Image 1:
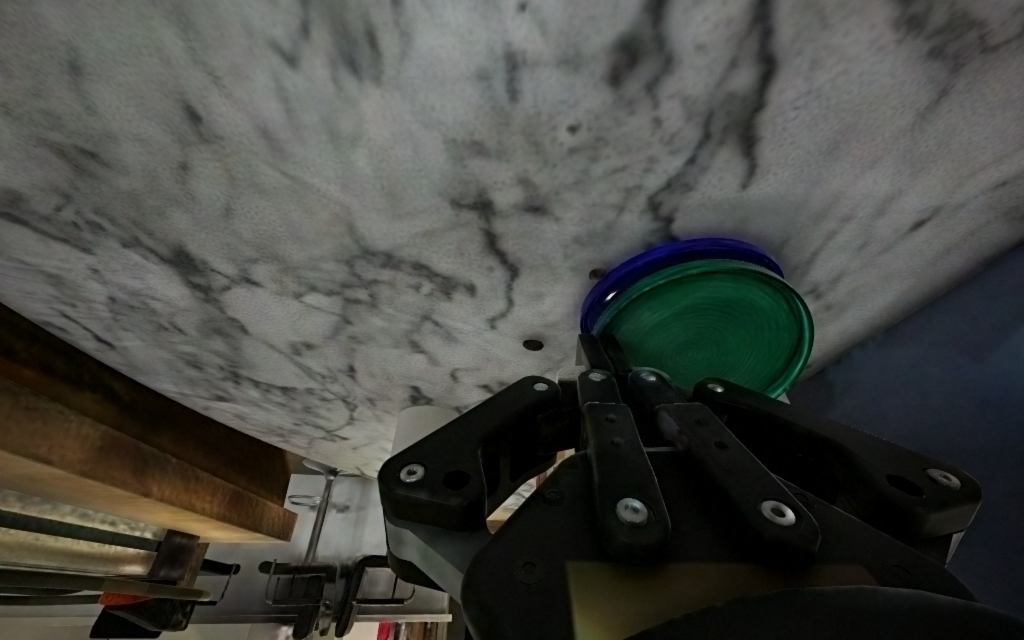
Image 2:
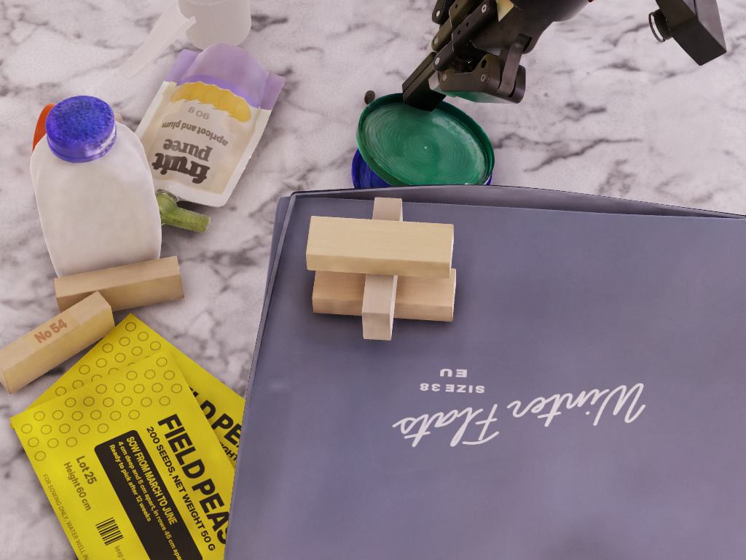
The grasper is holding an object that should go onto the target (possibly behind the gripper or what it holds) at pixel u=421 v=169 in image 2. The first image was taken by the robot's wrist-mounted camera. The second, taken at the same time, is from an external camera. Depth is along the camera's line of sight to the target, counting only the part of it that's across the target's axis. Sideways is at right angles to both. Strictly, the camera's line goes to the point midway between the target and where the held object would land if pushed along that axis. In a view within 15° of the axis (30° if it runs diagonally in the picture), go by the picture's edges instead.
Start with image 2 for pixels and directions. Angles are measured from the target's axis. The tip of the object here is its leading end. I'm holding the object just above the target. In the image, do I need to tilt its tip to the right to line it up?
Yes
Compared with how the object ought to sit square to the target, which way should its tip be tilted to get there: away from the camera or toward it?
Away from the camera
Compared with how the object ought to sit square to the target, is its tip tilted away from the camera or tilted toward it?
Toward it
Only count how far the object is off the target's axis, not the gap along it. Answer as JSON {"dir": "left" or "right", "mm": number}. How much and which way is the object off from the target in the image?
{"dir": "right", "mm": 1.3}
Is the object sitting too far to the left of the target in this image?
No
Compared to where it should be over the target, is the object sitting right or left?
right
